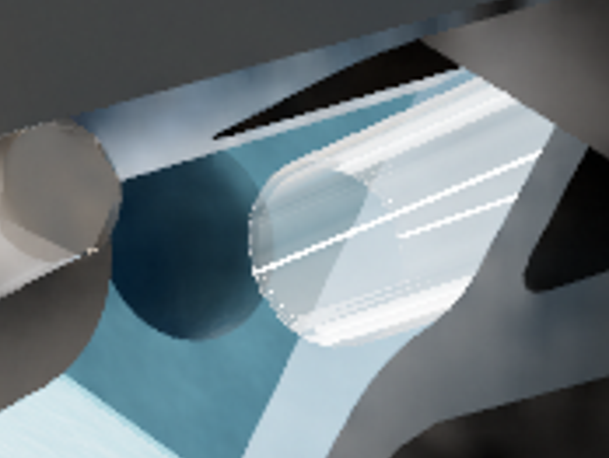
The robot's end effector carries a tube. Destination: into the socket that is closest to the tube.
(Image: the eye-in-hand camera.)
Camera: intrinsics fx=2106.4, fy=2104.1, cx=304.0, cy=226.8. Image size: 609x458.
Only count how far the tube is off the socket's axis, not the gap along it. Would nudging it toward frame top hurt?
No

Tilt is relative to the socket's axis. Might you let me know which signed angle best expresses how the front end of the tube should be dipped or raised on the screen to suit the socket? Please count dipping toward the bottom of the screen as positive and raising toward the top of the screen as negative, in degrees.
-4.0°

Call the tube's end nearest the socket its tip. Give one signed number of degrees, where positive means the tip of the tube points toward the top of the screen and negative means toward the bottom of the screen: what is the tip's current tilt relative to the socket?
-4.0

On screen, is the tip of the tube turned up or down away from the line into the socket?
down

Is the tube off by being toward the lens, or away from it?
Away from the lens, 14.6 mm.

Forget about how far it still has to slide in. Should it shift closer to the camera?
Yes

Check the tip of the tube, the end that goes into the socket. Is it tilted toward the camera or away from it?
Away from it
